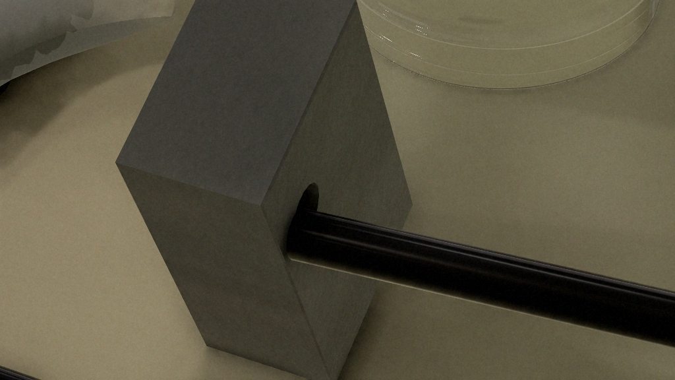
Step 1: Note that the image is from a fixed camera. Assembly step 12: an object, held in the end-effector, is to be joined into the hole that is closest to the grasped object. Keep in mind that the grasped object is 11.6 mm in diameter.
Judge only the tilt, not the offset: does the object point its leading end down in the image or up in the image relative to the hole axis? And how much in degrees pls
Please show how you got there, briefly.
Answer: Leading end at (297, 234)
50 mm back along its center line: (514, 283)
If it were straight, that would be at (512, 298)
The difference has a component of 15.5 px up in the image
At about 4.75 px/mm, that's 15.5 / 4.75 = 3.3 mm
Its back end leans asin(3.3 / 50) = 4° that way, so its leading end points down in the image
Final answer: down, 4°

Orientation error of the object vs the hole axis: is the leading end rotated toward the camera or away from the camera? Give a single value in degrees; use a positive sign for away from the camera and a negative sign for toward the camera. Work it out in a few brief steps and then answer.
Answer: Leading end at (297, 234)
50 mm back along its center line: (514, 283)
If it were straight, that would be at (512, 298)
The difference has a component of 1.9 px toward the camera
At about 1.08 px/mm, that's 1.9 / 1.08 = 1.8 mm
Its back end leans asin(1.8 / 50) = 2° that way, so its leading end points away from the camera
Final answer: +2

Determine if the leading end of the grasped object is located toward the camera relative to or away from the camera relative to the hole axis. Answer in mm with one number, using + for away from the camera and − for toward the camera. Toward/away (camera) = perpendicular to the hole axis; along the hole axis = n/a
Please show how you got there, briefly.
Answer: Leading end at (297, 234), hole at (305, 212)
Gap along the axis ≈ 0.9 mm
Pushed straight in, it lands at (293, 232)
Its miss has a component of 6.1 px toward the camera
Scale that way ≈ 1.46 px/mm
Offset = 6.1 / 1.46 = 4.2 mm
Final answer: -4.2
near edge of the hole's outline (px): (296, 209)
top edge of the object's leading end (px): (303, 208)
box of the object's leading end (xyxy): [286, 208, 307, 259]
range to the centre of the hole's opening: 51.1 cm
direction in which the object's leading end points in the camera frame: [-0.92, -0.20, 0.34]
